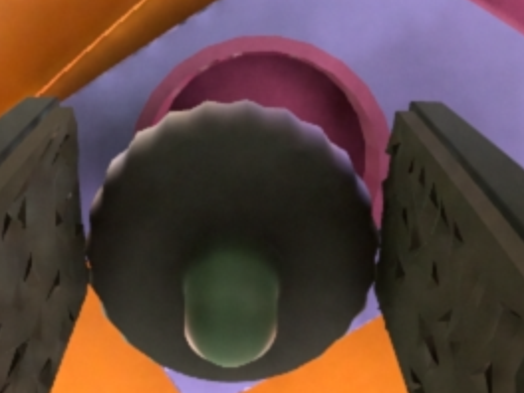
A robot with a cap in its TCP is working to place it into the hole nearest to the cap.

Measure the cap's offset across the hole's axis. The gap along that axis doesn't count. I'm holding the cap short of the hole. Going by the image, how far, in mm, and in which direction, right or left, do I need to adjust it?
3.9 mm, right

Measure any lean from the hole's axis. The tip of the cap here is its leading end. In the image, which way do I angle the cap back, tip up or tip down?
Tip down

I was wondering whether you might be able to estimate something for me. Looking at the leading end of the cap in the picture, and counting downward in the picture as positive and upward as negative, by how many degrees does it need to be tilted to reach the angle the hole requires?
+11°

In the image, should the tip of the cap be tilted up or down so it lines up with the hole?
down

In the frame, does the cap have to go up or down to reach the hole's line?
It has to go up in the frame.
